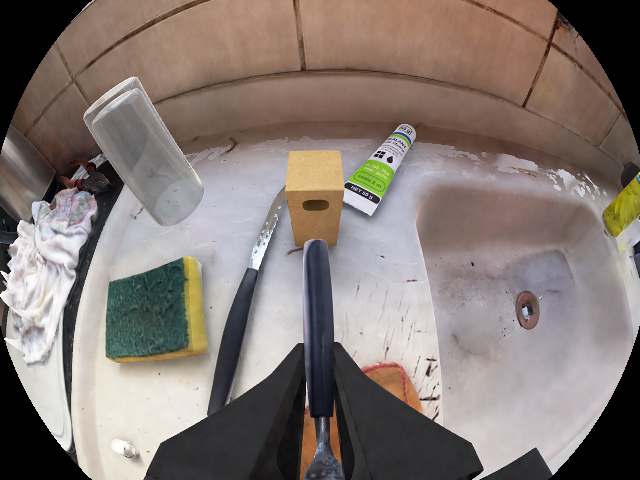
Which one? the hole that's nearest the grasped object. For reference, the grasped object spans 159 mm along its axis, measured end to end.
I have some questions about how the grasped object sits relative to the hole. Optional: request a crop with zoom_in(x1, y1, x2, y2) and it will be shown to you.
zoom_in(240, 140, 450, 350)
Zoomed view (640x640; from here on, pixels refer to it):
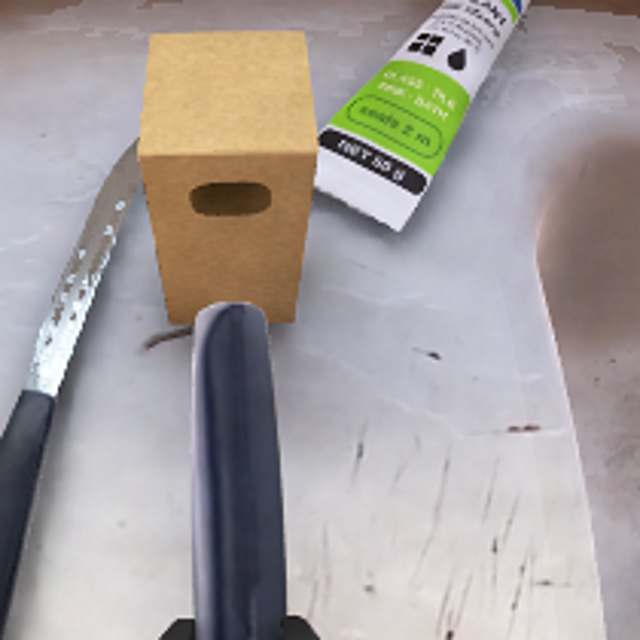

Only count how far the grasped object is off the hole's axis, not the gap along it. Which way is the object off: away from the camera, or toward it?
toward

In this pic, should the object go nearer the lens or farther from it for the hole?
Farther
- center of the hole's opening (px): (230, 199)
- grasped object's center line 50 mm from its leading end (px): (239, 601)
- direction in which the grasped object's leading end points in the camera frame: [-0.03, -0.87, 0.49]
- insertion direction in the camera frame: [-0.02, -0.88, 0.48]
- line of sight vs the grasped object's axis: 61°
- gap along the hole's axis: 25.0 mm
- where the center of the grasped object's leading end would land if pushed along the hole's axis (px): (229, 193)
